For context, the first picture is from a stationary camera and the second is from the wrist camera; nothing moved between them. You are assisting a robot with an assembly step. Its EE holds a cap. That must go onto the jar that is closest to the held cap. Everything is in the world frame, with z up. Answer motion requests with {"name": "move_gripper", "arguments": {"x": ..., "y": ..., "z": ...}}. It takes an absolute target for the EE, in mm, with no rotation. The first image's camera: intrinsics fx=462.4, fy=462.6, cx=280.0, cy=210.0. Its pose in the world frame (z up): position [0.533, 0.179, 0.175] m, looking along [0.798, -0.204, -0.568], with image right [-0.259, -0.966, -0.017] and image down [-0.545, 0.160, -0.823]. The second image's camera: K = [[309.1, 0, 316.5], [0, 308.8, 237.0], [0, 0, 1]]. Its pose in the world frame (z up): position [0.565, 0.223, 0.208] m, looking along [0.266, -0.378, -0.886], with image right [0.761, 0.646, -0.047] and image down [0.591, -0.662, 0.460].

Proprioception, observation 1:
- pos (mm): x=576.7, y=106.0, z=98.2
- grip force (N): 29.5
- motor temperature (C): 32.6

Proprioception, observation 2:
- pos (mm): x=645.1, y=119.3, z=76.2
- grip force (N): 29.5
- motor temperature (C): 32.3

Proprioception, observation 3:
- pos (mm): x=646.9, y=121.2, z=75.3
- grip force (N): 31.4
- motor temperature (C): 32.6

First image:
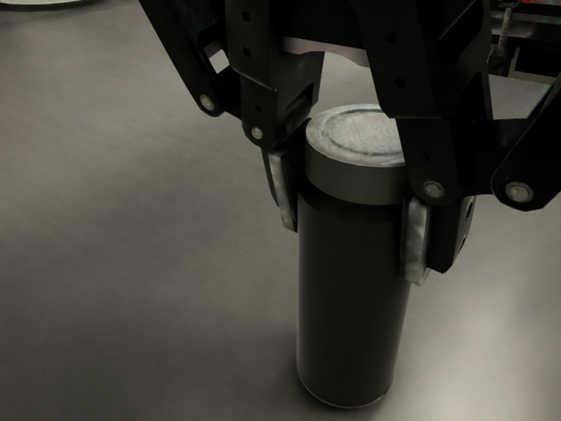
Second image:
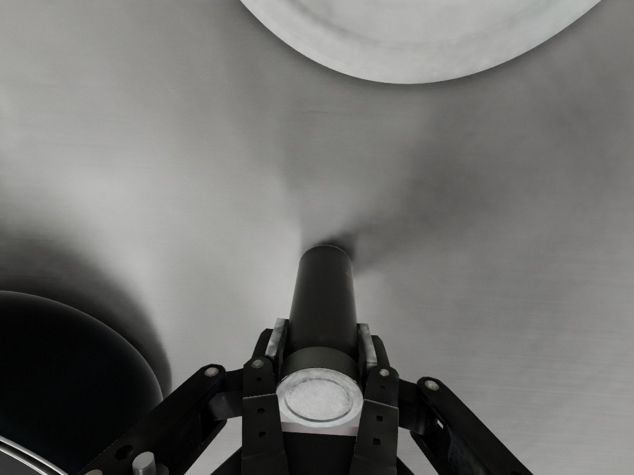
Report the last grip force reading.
31.4 N
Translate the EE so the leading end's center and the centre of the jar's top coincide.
{"name": "move_gripper", "arguments": {"x": 645.0, "y": 124.1, "z": 70.8}}
